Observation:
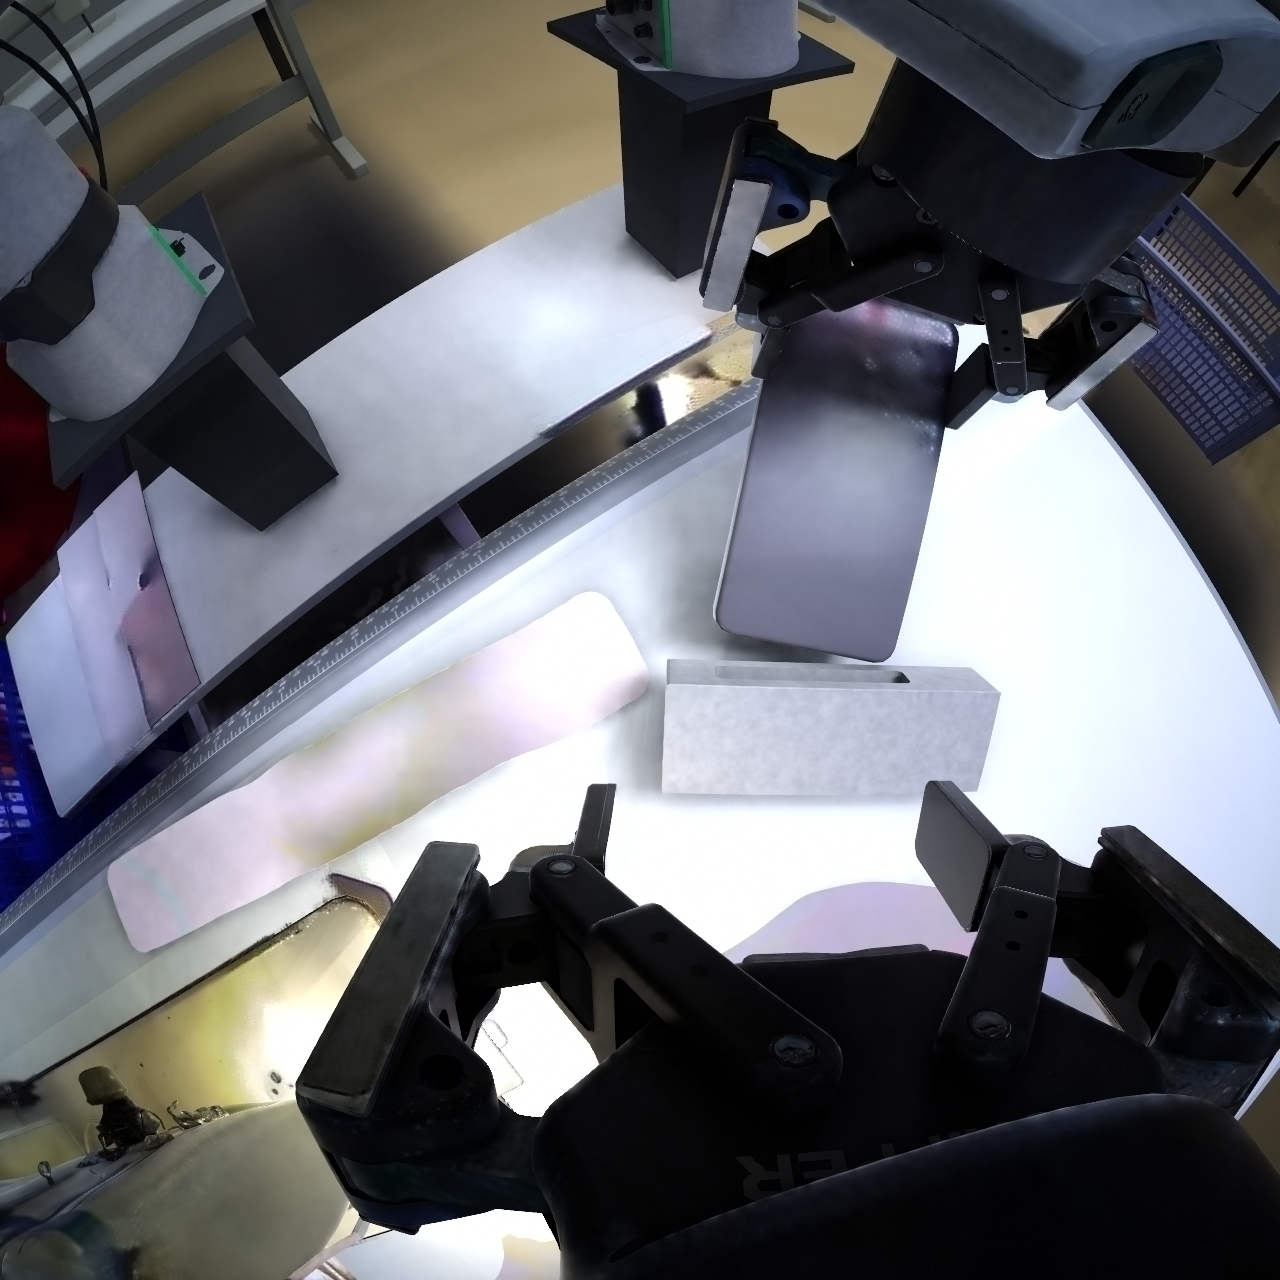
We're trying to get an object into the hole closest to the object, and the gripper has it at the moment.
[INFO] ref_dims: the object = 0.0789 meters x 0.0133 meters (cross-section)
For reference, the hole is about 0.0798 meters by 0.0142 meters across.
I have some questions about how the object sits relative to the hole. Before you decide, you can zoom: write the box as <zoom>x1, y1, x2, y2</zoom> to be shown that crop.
<zoom>410, 150, 1060, 800</zoom>
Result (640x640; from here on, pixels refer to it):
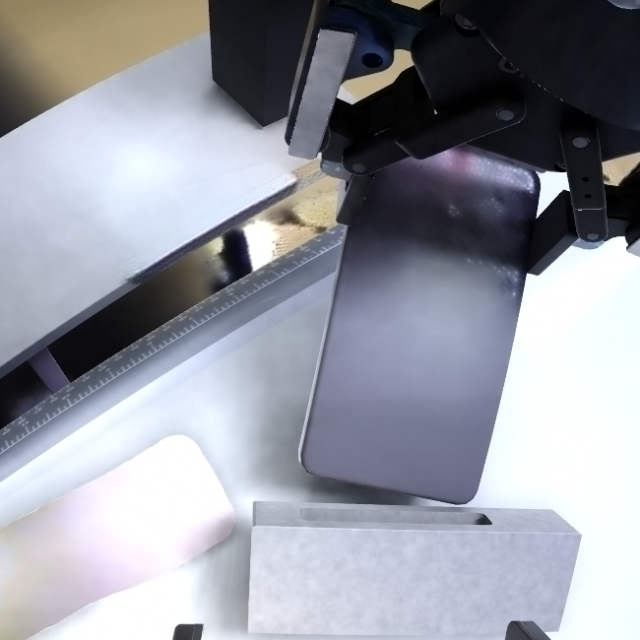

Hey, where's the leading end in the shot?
(385, 488)

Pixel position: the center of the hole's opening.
(397, 516)

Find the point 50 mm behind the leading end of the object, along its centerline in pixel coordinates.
(413, 372)

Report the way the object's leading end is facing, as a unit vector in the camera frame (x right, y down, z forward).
[-0.19, 0.96, 0.22]

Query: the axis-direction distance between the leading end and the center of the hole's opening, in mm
6.8 mm

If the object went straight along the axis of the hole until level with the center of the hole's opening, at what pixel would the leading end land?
(384, 504)

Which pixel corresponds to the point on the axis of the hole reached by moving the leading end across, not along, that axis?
(399, 500)

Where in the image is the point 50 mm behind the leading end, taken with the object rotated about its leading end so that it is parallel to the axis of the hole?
(396, 371)

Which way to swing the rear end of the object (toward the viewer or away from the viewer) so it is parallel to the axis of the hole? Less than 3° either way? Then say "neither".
toward

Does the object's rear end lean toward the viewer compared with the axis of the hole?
no

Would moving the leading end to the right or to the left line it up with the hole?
right

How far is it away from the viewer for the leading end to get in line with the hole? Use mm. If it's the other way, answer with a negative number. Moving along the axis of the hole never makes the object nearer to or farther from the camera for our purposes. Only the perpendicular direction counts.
-13.6
